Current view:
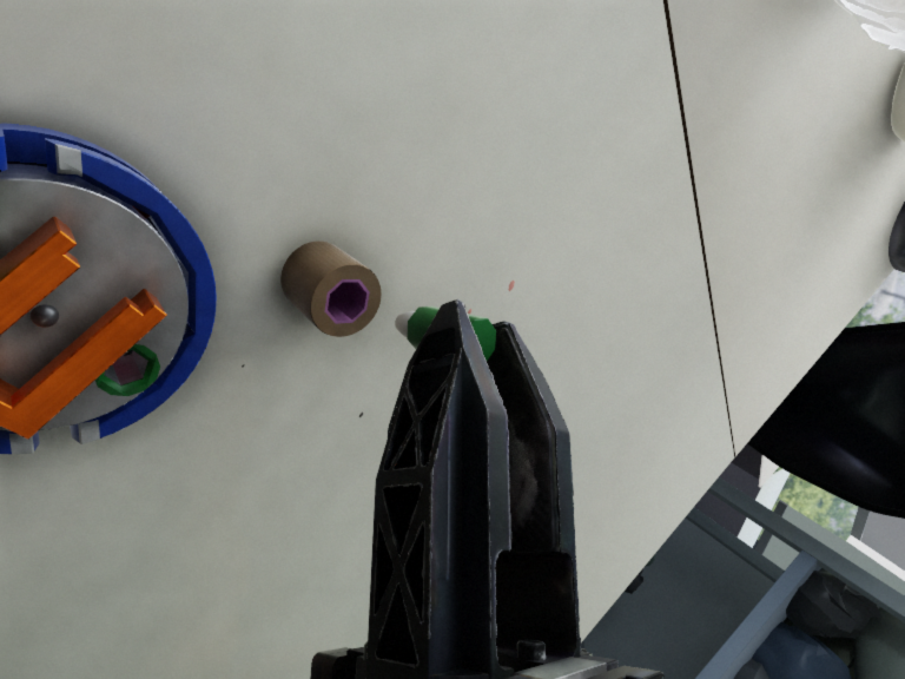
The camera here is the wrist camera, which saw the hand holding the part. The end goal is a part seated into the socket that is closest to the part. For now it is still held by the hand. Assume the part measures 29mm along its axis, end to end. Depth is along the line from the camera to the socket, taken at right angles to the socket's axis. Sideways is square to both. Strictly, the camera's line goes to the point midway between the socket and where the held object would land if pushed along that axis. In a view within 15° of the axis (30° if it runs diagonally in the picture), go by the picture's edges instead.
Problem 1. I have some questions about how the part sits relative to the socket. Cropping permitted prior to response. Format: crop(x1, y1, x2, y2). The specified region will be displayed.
crop(280, 190, 510, 420)
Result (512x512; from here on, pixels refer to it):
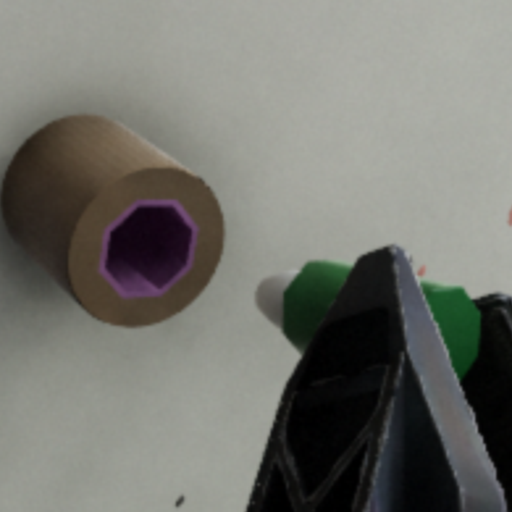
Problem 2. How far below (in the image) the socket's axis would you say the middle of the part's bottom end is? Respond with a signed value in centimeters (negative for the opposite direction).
-0.46
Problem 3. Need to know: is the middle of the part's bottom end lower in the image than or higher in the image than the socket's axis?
Higher
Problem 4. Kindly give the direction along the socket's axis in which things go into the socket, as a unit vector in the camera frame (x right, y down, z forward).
[-0.59, -0.42, 0.69]
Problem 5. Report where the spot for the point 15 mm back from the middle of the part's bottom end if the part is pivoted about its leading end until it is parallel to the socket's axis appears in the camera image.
(340, 348)
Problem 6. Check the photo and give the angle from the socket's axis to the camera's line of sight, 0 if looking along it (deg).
36 degrees
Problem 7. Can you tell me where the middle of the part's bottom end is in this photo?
(269, 295)
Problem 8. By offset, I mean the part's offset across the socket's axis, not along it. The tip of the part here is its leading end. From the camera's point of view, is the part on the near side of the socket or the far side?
The far side.
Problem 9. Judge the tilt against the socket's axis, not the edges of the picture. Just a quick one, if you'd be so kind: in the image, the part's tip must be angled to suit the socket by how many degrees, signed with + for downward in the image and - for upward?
-14°
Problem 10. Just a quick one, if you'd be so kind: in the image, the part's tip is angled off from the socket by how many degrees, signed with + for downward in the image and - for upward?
+14°
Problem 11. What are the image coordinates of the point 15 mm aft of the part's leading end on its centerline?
(354, 316)
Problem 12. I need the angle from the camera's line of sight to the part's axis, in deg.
40 degrees
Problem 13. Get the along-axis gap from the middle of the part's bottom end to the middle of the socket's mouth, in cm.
2.08 cm
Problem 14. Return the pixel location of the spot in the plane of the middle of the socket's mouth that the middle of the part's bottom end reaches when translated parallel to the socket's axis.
(185, 231)
